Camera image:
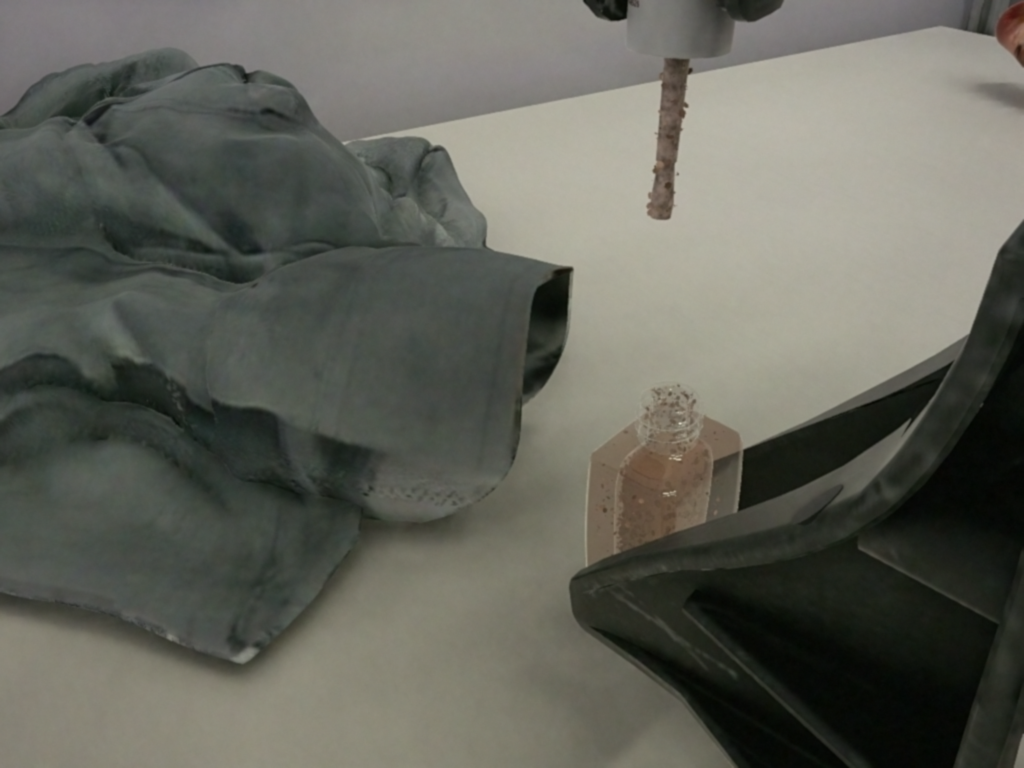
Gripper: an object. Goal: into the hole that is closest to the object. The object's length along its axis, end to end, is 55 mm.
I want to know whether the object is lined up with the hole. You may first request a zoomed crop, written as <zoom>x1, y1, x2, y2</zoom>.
<zoom>280, 0, 850, 570</zoom>
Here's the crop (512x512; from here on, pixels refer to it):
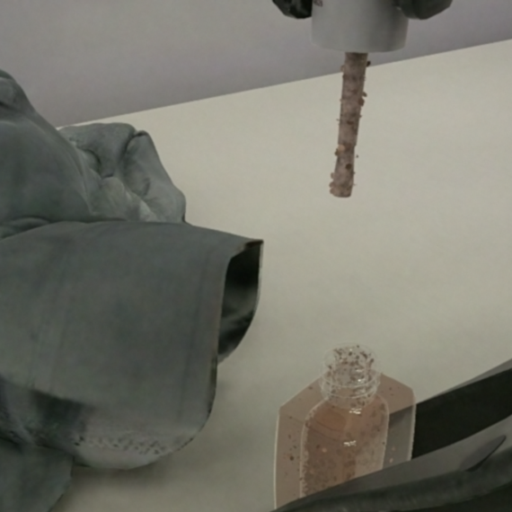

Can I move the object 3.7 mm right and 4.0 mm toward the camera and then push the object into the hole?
No. That move goes the wrong way. Tilt the object's top 3° left and 3° toward the camera, pivoting on its bottom. Move the object 3.7 mm right and 4.0 mm away from the camera. Then push it straight in.

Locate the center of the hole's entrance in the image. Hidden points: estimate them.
[351, 355]

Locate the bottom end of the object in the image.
[339, 197]

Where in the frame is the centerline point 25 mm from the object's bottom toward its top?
[355, 43]

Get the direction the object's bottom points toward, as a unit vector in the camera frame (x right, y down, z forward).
[-0.02, 0.86, 0.51]

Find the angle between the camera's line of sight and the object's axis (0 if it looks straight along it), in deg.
70°

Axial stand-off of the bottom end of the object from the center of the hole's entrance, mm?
34.6 mm

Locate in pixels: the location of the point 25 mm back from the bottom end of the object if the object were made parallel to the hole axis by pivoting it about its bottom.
[348, 45]

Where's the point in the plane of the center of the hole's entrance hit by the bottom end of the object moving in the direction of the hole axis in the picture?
[330, 365]
